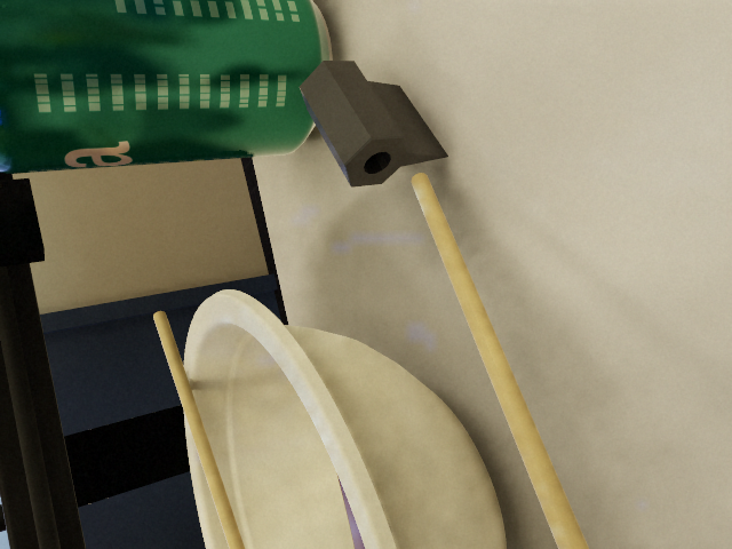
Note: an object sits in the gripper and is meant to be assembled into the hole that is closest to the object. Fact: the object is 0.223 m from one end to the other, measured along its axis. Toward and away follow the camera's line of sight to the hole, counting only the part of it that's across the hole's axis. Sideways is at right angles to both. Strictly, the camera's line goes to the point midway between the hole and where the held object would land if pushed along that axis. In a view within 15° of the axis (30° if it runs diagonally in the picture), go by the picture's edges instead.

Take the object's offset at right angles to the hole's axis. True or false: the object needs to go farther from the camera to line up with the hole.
False
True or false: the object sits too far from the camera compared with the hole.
True
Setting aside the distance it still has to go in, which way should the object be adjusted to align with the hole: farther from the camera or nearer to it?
Nearer
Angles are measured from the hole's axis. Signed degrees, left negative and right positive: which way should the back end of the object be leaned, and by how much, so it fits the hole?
+7.2°
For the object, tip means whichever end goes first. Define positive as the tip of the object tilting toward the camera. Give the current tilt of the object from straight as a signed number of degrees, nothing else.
-15.2
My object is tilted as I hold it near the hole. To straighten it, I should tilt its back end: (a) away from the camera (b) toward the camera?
a
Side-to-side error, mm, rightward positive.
6.9 mm
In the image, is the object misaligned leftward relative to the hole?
No
